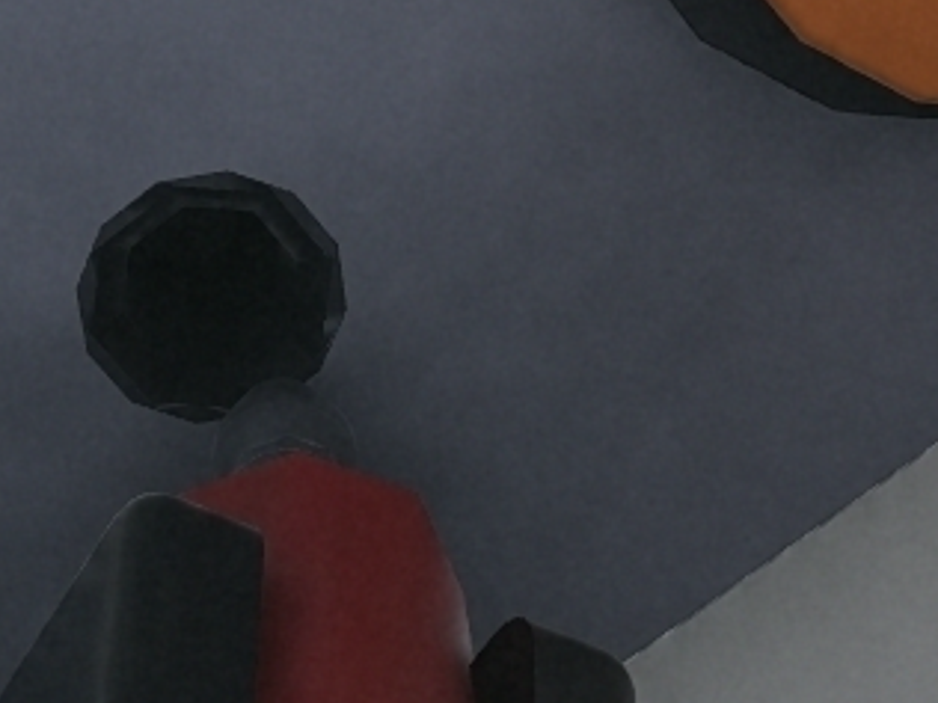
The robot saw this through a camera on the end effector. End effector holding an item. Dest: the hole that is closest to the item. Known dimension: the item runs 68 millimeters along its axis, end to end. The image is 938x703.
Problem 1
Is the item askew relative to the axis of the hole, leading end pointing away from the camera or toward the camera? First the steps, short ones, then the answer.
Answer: If it were straight, the item would be seen about 24° from end-on
It's seen about 31° from end-on
Its rear end leans 31 - 24 = 7° away from the camera, so its leading end points toward the camera
So: toward

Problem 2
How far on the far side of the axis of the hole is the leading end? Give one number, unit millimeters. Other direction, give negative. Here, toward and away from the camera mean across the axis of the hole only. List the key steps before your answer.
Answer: Leading end at (281, 413), hole at (211, 298)
Gap along the axis ≈ 3.1 mm
Pushed straight in, it lands at (275, 392)
Its miss has a component of 106.0 px away from the camera
Scale that way ≈ 16.12 px/mm
Offset = 106.0 / 16.12 = 6.6 mm
So: 6.6

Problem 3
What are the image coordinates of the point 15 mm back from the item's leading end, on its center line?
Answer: (292, 559)

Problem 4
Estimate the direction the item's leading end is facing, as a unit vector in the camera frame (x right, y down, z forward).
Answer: [0.04, -0.52, 0.86]

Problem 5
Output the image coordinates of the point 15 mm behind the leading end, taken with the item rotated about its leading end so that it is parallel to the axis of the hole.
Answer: (309, 526)
